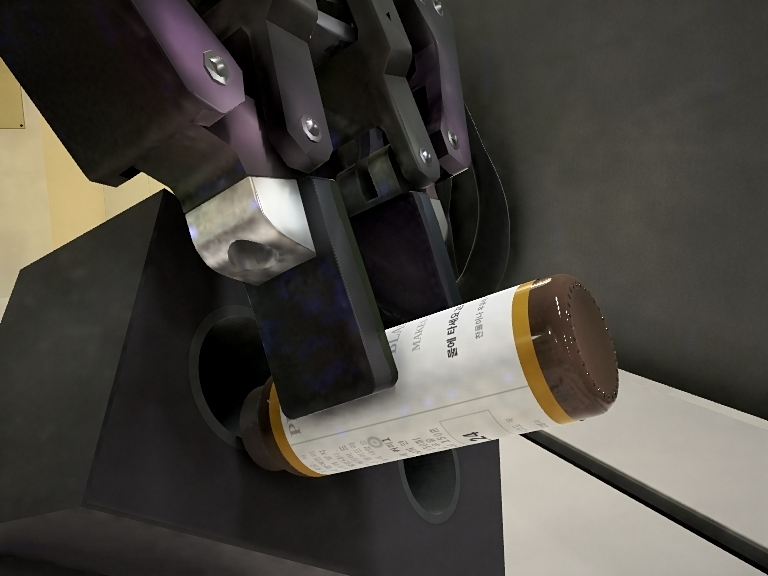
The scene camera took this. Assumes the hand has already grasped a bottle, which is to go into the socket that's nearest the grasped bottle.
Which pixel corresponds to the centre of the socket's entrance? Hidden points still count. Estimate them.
(248,376)
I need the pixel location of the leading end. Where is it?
(271,427)
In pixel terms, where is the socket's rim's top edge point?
(233,315)
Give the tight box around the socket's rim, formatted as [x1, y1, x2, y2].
[198, 315, 292, 439]
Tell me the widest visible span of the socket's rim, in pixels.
126
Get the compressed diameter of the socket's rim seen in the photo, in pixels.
90
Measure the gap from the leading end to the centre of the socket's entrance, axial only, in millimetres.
2.7
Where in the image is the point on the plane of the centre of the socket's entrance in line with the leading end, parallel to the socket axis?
(262,429)
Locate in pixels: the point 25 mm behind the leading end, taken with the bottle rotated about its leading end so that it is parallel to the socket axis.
(363,404)
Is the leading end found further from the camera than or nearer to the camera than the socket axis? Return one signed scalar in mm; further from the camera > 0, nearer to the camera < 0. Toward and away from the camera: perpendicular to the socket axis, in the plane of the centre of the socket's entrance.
0.1
